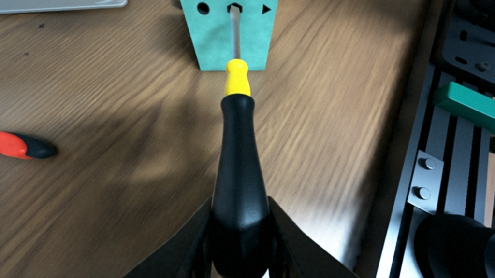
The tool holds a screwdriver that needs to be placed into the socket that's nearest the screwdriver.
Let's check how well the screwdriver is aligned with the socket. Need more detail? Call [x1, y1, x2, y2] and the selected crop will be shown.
[190, 0, 290, 100]
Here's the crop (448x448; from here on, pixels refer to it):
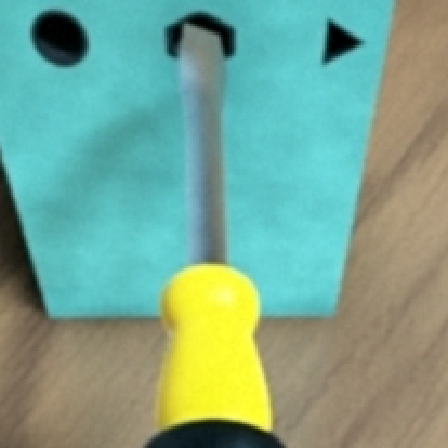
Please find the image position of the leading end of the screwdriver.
[200, 31]
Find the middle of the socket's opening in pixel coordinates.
[200, 41]
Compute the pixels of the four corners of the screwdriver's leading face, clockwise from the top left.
[183, 20], [220, 34], [217, 41], [181, 28]
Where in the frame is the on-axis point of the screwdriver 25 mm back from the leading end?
[204, 167]
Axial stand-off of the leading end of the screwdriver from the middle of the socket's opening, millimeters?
8.4 mm
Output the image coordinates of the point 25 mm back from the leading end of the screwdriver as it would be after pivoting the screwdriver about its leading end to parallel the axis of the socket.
[204, 162]
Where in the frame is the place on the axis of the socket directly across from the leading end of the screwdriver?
[201, 79]
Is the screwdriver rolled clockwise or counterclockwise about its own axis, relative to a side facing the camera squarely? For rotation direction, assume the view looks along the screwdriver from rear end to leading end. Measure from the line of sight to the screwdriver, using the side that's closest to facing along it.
Clockwise
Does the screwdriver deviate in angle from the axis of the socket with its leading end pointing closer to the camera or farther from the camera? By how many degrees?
1.9° closer
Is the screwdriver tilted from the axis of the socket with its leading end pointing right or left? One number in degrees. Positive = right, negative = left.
0.2
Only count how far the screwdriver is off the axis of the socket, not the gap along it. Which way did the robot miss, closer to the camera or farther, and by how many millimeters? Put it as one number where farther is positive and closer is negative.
-7.1 mm
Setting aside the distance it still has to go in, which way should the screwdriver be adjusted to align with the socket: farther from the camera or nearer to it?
Farther
